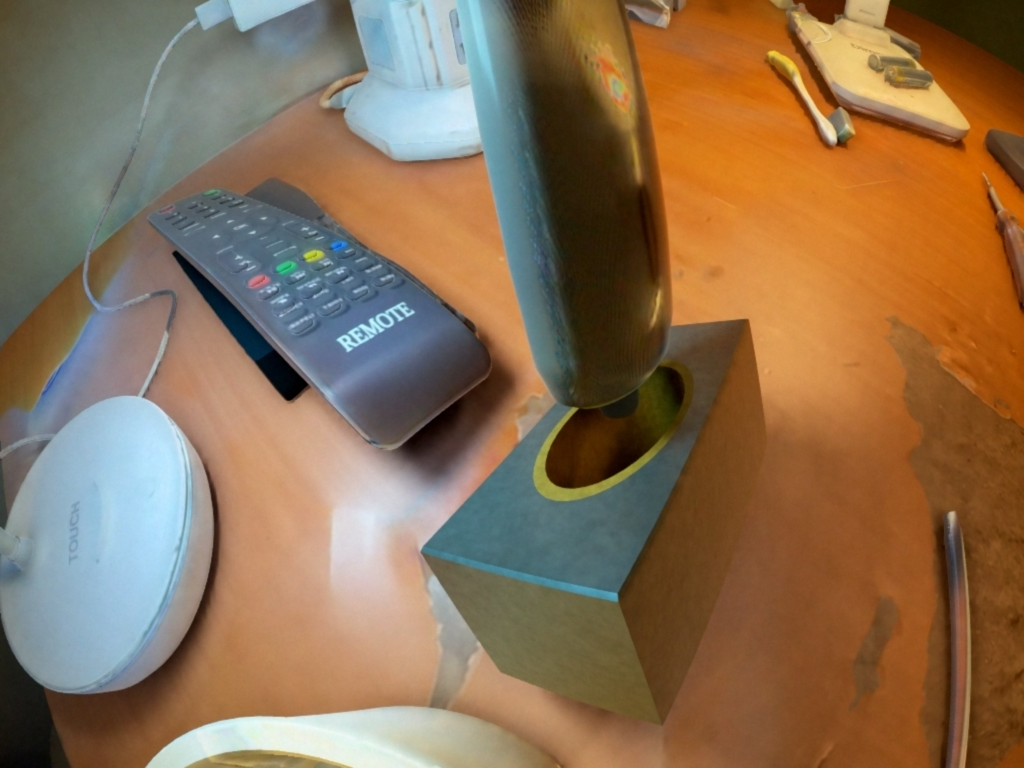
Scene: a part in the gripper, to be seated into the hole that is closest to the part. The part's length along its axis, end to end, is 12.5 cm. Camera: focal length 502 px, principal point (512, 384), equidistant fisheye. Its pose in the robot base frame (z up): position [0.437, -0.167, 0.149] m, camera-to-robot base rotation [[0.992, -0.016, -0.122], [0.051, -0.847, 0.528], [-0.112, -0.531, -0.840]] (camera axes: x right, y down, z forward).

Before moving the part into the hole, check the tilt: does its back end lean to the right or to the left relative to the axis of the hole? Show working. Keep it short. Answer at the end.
Leading end at (619, 409)
50 mm back along its center line: (572, 111)
If it were straight, that would be at (522, 125)
The difference has a component of 50.8 px to the right
At about 6.68 px/mm, that's 50.8 / 6.68 = 7.6 mm
Its back end leans asin(7.6 / 50) = 9° that way, so its leading end points to the left
Answer: Right
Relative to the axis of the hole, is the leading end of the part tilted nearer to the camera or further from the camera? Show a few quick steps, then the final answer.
If it were straight, the part would be seen about 62° from end-on
It's seen about 60° from end-on
Its back end leans 62 - 60 = 2° nearer to the camera, so its leading end points further from the camera
Answer: Further
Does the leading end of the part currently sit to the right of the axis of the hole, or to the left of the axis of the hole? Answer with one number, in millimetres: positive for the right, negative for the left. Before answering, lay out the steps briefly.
Leading end at (619, 409), hole at (619, 418)
Gap along the axis ≈ 1.5 mm
Pushed straight in, it lands at (621, 416)
Its miss has a component of 2.6 px to the right
Scale that way ≈ 5.63 px/mm
Offset = 2.6 / 5.63 = 0.5 mm
Answer: 0.5
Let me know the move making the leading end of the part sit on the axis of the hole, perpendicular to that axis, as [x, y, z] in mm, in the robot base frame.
[-0.4, -0.5, 0.2]
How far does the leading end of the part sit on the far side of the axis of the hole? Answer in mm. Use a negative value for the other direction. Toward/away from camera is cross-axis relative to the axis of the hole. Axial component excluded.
0.5
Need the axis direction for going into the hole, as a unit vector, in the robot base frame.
[0.29, -0.52, -0.80]
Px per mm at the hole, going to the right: 5.6
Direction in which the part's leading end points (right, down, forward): [0.20, 0.88, 0.43]
